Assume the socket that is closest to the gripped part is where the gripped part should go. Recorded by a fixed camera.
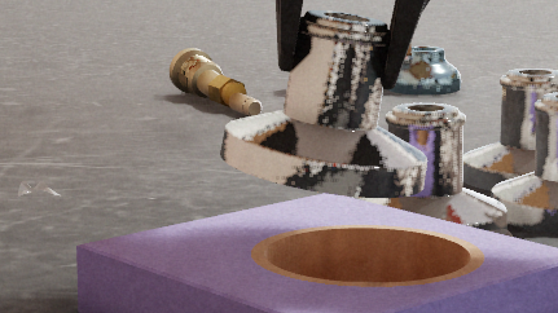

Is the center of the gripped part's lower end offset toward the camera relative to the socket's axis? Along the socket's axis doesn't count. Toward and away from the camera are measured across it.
Yes
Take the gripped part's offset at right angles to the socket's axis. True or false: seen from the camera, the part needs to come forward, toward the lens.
False
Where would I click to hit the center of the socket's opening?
[366, 253]
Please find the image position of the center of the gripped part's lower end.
[321, 169]
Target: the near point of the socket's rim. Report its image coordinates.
[368, 282]
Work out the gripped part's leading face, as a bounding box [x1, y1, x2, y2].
[220, 143, 423, 198]
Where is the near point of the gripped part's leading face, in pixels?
[319, 192]
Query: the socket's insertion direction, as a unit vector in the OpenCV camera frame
[0.02, 0.98, 0.18]
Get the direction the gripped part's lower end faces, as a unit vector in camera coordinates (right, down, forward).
[-0.15, 0.97, 0.19]
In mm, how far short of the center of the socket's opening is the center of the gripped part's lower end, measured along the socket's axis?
24.9 mm
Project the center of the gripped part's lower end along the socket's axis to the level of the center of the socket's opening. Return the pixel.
[321, 257]
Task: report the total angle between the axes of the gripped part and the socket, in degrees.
9°
